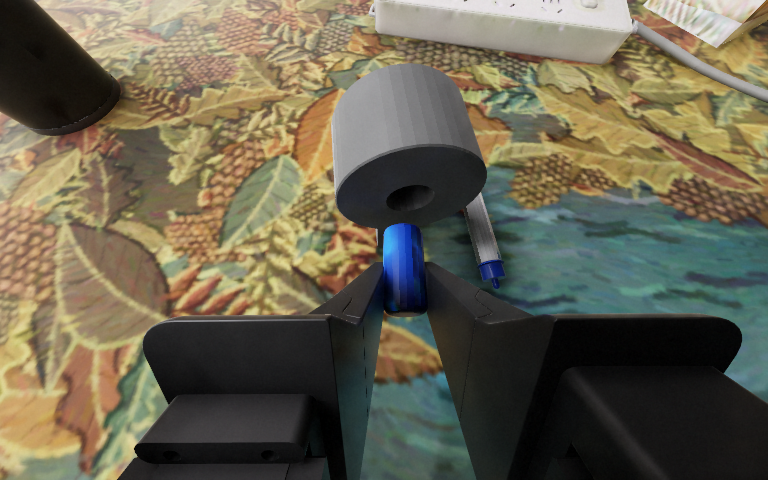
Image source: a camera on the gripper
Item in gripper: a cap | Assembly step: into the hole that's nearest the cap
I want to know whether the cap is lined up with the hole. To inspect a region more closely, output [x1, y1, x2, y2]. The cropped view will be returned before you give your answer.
[310, 150, 510, 350]
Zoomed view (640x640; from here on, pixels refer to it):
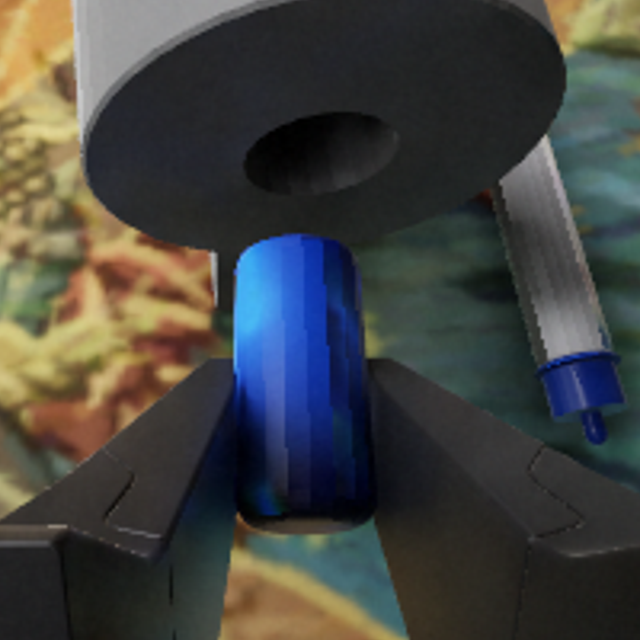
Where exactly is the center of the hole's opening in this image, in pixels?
(320, 157)
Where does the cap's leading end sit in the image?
(297, 263)
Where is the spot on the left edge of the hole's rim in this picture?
(243, 172)
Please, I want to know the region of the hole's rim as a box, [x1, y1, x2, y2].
[243, 112, 398, 195]
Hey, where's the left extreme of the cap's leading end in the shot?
(236, 268)
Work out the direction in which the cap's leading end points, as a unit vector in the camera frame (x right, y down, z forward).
[0.00, -0.90, 0.44]
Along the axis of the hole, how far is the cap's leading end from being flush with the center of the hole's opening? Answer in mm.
13.0 mm
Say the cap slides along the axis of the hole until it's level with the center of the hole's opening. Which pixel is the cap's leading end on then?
(284, 183)
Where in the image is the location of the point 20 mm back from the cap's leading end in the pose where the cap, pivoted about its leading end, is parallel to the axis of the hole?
(319, 401)
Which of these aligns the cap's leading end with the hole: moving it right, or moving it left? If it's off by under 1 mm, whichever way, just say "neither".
Right
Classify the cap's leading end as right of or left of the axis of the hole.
Left
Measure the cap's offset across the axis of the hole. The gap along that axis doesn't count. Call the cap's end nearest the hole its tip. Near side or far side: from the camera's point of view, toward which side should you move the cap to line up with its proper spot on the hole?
Near side
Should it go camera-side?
Yes.
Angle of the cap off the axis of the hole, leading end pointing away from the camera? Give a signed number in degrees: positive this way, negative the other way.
6
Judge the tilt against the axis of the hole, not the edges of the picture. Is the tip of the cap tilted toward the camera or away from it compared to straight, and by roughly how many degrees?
Away from the camera, 6°
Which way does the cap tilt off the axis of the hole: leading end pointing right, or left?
Right
